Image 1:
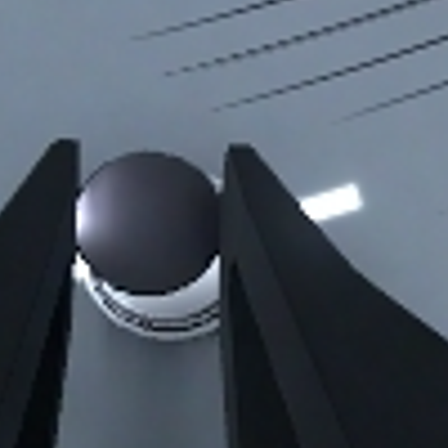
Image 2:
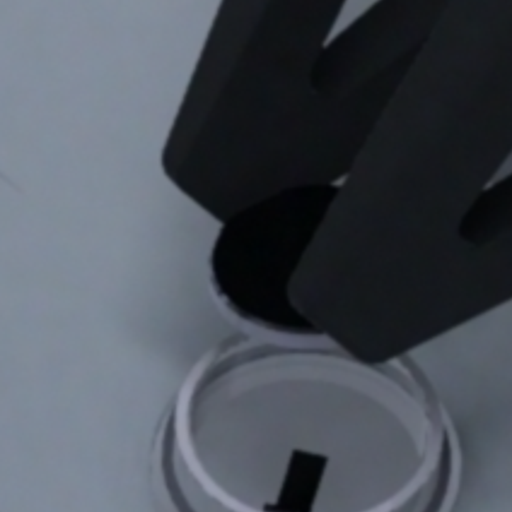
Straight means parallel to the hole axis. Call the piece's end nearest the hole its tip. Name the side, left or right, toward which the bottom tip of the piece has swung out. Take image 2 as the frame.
right

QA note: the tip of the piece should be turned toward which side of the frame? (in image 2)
Left

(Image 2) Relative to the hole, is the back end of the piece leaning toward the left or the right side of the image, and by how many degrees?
Toward the left side, 6 degrees

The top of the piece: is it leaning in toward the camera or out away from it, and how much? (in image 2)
Out away from the camera, 8 degrees

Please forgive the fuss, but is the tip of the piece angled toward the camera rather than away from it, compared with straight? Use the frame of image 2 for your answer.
Yes
